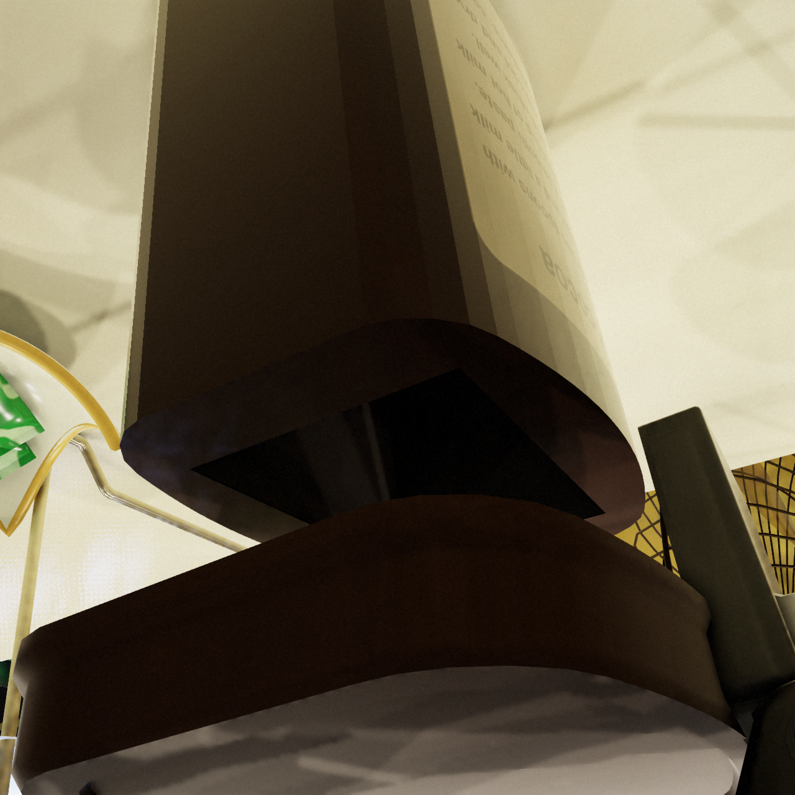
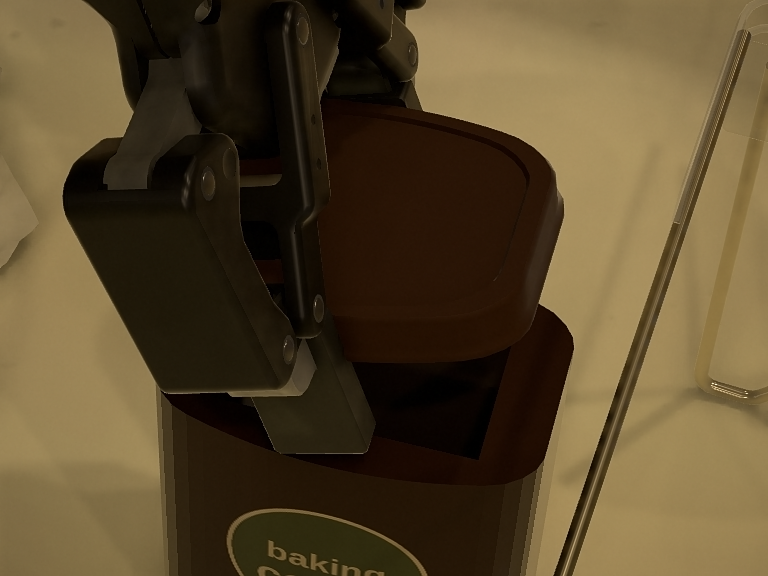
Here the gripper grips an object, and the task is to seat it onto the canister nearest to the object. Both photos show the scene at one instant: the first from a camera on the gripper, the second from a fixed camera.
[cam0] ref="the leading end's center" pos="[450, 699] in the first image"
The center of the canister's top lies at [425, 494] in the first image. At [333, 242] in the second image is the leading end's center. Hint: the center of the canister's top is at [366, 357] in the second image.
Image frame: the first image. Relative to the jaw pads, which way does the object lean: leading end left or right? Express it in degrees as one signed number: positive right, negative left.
0
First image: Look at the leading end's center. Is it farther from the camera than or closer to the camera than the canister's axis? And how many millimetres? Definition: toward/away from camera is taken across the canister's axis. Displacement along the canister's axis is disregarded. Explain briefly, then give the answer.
The first image: leading end at [450, 699], canister at [425, 494]
The second image: leading end at [333, 242], canister at [366, 357]
Let g be the gap along the axis, d the offset away from the first image's camera, and s the offset to the right in the first image
s ≈ -0.3 mm
In the first image it looks 26.2 mm out along the axis: 0.92 g + 0.38 d = 26.2
In the second image it looks -9.0 mm across the axis (right is positive): 0.8 d + 0.6 s = -9.0
Solving: g = 33.0 mm, d = -11.0 mm
Final answer: Closer, 11.0 mm
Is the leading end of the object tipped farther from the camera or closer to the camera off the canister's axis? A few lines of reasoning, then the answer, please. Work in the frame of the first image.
If it were straight, the object would be seen about 82° from end-on
It's seen about 74° from end-on
Its back end leans 82 - 74 = 8° closer to the camera, so its leading end points farther from the camera
Final answer: Farther
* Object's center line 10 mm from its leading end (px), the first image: [460, 784]
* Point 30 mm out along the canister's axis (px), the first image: [451, 688]
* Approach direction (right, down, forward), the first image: [-0.10, -0.86, 0.50]
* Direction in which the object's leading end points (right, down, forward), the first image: [-0.09, -0.78, 0.62]
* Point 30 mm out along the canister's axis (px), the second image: [371, 274]
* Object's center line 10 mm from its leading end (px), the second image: [329, 210]
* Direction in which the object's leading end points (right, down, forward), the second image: [0.07, 0.70, 0.71]
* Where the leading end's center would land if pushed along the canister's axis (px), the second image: [329, 334]
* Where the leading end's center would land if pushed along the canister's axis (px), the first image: [419, 466]
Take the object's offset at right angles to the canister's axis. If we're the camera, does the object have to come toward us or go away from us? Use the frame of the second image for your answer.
toward us
